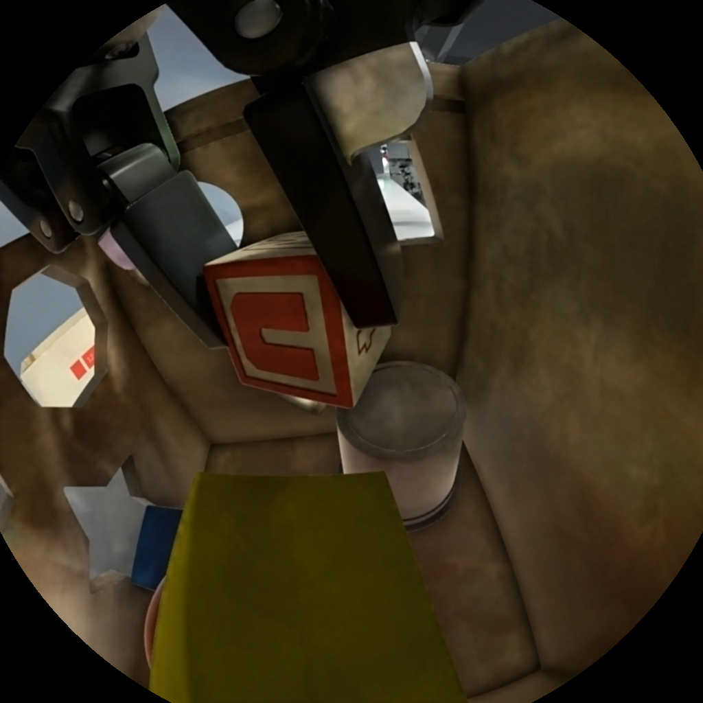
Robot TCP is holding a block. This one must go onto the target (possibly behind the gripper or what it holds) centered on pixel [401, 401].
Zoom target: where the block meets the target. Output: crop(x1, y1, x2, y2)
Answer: crop(210, 140, 630, 560)
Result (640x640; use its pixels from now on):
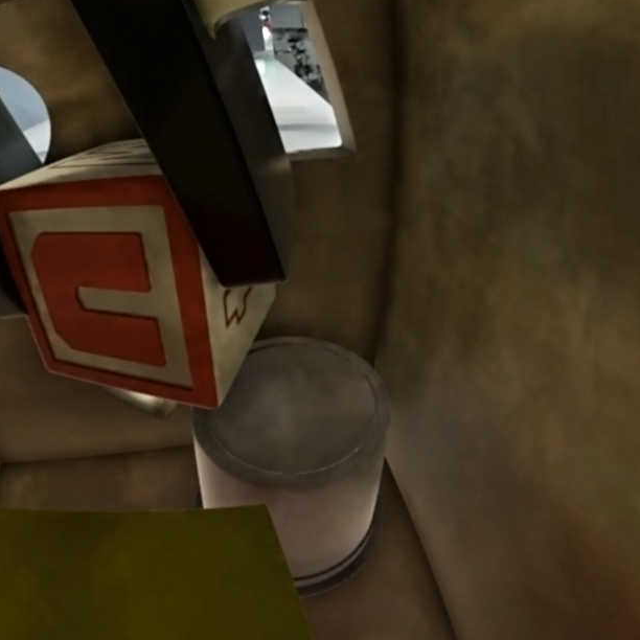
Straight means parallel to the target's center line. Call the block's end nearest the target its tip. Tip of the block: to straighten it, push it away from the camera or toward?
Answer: Away
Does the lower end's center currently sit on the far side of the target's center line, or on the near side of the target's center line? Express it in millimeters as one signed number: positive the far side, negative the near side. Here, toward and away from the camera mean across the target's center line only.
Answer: 4.2
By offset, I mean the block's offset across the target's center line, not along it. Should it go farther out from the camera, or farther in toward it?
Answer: Farther in toward the camera, 4.2 mm.
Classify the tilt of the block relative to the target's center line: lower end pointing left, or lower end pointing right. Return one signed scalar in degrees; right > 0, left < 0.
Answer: -2
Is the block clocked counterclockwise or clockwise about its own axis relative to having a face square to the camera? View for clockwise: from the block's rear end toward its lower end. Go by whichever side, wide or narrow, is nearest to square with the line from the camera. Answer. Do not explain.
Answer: clockwise
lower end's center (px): (167,333)
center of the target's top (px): (291,398)
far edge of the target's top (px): (273,335)
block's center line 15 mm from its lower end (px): (151,250)
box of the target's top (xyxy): [189, 334, 392, 487]
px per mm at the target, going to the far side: 4.1
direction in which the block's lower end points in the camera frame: [0.10, 0.84, 0.54]
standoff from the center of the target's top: 15.6 mm
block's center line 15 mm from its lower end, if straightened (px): (147,254)
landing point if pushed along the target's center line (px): (183,396)
